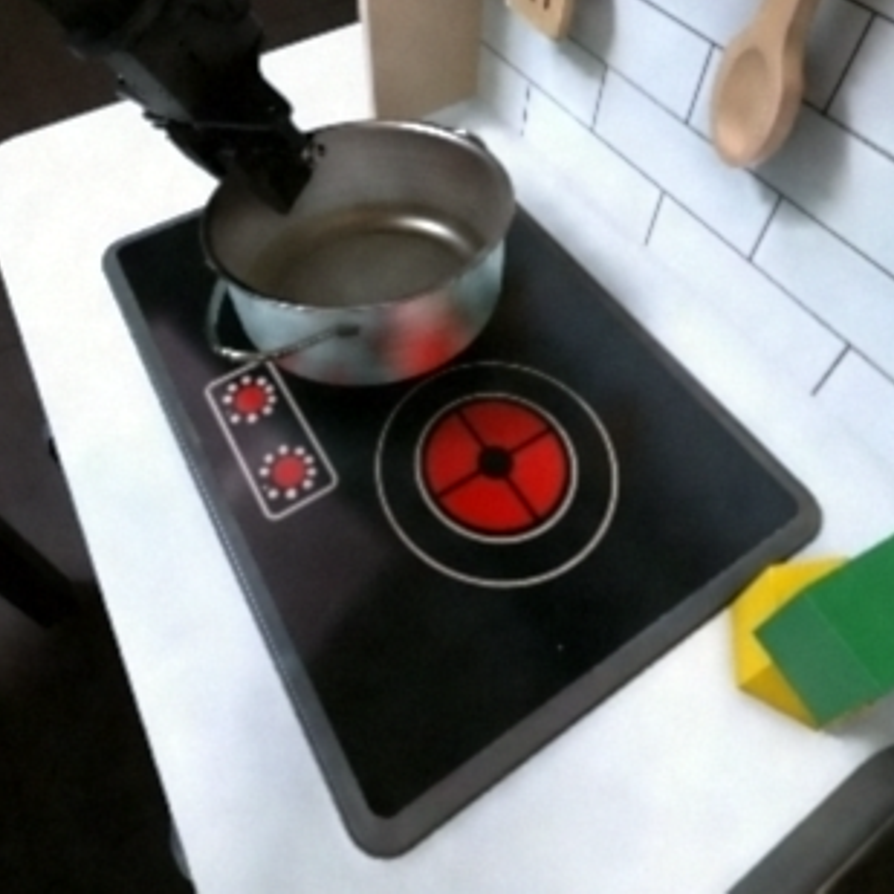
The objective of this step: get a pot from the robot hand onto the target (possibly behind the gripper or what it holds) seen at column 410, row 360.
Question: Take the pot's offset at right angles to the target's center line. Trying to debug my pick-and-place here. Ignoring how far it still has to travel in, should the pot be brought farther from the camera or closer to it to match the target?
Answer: Closer
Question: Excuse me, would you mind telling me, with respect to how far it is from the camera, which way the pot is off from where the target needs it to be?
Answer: Too far from the camera
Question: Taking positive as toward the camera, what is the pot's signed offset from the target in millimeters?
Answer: -26 mm
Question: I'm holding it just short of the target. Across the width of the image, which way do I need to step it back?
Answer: To the right.
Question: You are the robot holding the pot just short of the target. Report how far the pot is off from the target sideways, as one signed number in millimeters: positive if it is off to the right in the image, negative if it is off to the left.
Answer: -14 mm
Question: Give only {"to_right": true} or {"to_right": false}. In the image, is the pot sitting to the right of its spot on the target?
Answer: {"to_right": false}
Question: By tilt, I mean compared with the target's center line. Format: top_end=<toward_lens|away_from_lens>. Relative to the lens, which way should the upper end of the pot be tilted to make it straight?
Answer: top_end=toward_lens
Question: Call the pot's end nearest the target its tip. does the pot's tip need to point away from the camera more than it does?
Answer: yes
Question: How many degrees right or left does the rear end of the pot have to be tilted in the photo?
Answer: 3° right.
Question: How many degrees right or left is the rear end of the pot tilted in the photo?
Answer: 3° left.
